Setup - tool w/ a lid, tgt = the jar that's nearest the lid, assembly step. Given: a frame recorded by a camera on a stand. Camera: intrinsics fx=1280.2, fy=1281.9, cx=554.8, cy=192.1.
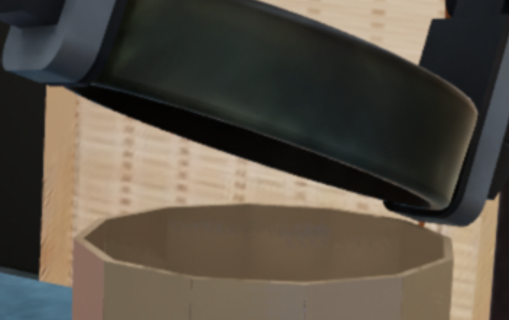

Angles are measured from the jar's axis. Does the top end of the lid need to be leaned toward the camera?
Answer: Yes
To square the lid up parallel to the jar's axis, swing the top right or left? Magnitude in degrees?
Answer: Left, 16°
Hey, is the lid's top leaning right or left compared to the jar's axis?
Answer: Right
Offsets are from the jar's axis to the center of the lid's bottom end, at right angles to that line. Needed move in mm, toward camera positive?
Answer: 7.0 mm
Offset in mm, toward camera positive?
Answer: -7.0 mm
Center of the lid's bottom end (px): (253, 148)
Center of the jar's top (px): (272, 238)
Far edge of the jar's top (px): (272, 203)
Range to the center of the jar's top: 20.9 cm
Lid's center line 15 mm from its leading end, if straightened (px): (257, 55)
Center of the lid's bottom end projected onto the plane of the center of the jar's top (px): (250, 228)
